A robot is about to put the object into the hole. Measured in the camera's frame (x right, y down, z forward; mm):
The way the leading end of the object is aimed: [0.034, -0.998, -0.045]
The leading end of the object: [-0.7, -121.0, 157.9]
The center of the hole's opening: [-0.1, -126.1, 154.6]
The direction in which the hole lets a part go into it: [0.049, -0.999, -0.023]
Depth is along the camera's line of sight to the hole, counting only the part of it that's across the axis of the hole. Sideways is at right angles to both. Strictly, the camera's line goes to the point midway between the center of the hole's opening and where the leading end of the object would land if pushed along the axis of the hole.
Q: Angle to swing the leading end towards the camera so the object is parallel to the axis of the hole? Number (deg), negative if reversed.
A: -1

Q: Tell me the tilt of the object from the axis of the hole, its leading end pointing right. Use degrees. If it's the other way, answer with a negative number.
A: -1

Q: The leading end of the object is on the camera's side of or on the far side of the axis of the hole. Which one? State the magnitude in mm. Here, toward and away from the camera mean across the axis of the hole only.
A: Far side, 3 mm
